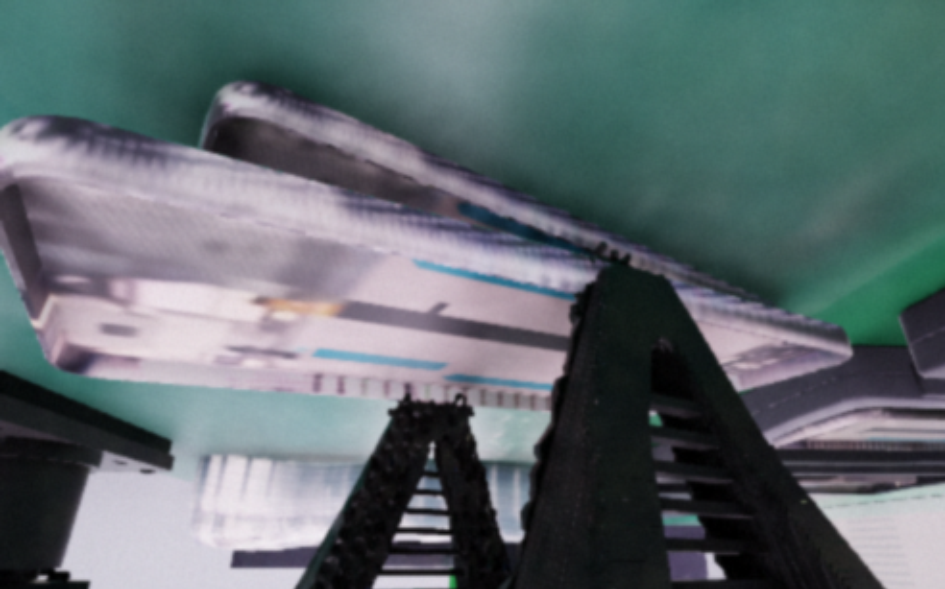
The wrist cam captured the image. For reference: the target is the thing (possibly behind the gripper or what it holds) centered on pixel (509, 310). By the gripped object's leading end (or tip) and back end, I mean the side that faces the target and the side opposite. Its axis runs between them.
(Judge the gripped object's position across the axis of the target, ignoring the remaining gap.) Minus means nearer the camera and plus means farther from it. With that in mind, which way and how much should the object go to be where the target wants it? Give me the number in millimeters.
+24.7 mm
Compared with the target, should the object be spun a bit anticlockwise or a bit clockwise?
clockwise
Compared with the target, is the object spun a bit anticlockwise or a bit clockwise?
anticlockwise
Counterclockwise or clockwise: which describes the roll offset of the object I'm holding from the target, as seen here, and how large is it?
Counterclockwise, 3°.
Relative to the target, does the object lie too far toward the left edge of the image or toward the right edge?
It lies too far toward the left edge.
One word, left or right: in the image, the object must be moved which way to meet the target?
right
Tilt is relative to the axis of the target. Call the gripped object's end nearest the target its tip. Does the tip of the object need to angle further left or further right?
Further right
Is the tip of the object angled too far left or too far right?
Too far left
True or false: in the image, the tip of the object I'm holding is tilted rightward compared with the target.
False
